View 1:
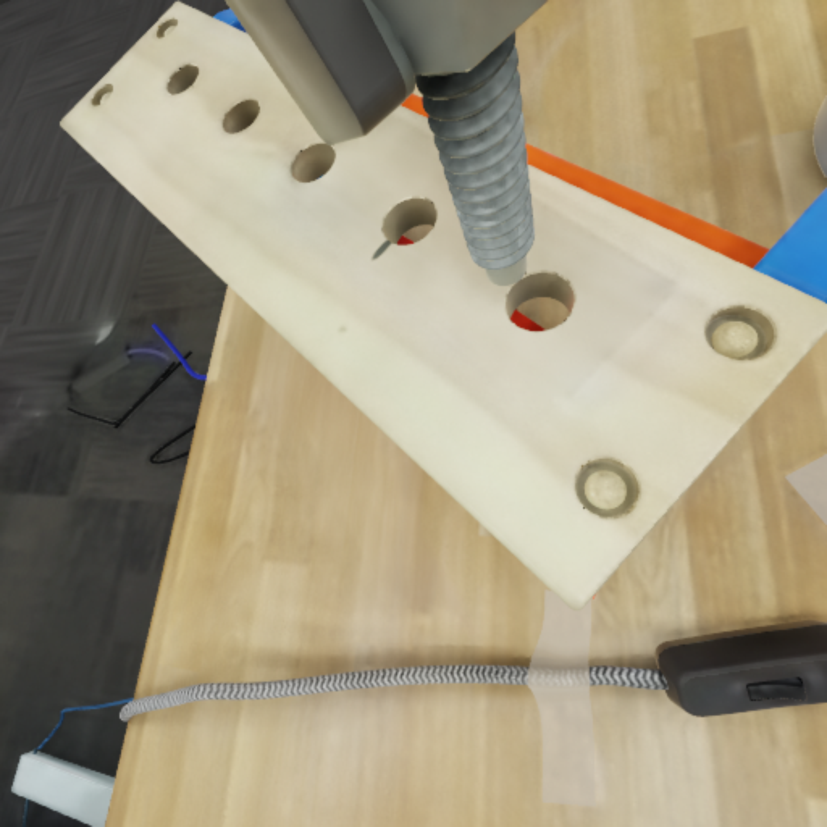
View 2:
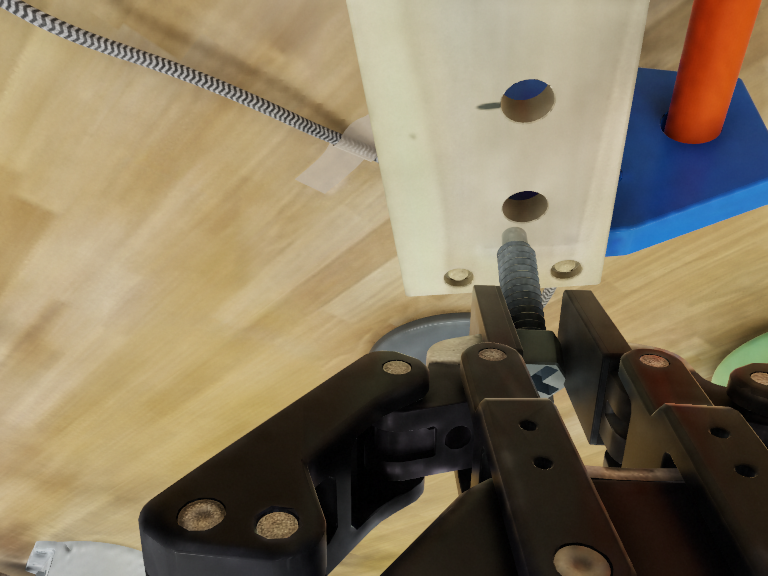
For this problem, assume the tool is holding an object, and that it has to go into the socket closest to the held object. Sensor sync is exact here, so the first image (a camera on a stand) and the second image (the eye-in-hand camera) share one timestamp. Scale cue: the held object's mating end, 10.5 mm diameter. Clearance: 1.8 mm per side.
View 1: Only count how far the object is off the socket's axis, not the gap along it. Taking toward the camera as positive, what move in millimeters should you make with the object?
-1.1 mm

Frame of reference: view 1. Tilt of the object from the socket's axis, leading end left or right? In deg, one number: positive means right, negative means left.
+2

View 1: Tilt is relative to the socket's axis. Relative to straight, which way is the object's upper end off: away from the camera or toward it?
Its upper end is off away from the camera.

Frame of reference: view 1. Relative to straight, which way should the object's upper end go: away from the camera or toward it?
Its upper end should go toward the camera.

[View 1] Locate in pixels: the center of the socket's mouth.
[539, 300]

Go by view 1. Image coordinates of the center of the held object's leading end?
[506, 270]

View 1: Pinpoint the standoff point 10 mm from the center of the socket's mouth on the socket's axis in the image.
[538, 272]

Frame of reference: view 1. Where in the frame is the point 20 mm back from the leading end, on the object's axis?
[489, 184]

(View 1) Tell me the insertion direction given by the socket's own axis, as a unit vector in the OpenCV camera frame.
[0.28, 0.29, 0.92]

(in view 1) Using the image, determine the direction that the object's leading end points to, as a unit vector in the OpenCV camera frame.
[0.32, 0.31, 0.89]

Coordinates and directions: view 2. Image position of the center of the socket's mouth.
[525, 207]

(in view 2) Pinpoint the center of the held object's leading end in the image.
[513, 234]

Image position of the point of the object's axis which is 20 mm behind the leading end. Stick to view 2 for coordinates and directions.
[519, 285]

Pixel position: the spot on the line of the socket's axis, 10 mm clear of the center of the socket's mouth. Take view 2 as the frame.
[528, 231]

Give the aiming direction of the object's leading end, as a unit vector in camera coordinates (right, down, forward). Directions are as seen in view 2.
[0.04, -0.76, 0.64]

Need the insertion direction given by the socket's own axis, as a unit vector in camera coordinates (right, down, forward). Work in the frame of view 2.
[0.03, -0.80, 0.61]

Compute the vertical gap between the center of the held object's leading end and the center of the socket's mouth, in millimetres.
13.9

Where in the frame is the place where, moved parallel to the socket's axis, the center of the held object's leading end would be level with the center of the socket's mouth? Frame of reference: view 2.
[509, 201]

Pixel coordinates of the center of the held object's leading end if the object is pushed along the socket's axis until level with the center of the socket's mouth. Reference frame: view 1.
[511, 308]
